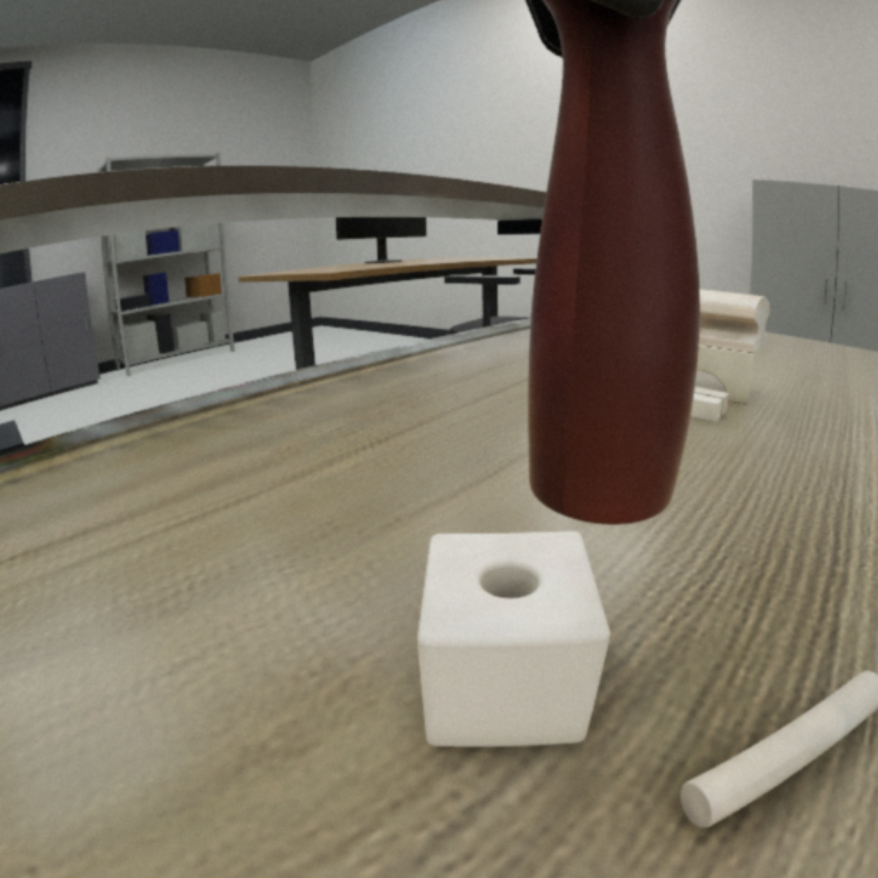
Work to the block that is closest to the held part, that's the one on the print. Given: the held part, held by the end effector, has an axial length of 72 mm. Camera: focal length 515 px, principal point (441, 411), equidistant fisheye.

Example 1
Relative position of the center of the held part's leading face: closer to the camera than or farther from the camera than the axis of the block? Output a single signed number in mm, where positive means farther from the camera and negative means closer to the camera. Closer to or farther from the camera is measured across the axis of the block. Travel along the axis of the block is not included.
-14.1

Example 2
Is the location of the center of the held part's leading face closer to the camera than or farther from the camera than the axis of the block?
Closer

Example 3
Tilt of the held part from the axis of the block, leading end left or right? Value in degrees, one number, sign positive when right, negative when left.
-1

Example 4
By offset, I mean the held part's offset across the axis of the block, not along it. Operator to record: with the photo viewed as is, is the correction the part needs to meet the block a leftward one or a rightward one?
Leftward

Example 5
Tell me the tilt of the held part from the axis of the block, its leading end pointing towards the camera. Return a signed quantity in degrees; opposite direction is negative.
0

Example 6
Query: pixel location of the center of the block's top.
(511, 577)

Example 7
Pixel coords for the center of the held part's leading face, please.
(600, 490)

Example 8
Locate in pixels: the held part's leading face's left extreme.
(528, 485)

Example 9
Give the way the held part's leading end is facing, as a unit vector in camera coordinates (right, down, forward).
[0.01, 0.95, 0.32]

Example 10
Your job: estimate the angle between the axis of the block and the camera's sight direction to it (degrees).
53°

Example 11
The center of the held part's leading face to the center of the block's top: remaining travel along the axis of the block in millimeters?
24.3 mm

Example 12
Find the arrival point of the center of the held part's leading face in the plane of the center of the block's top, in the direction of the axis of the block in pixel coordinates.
(580, 639)

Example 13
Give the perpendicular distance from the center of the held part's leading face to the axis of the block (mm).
18.2 mm
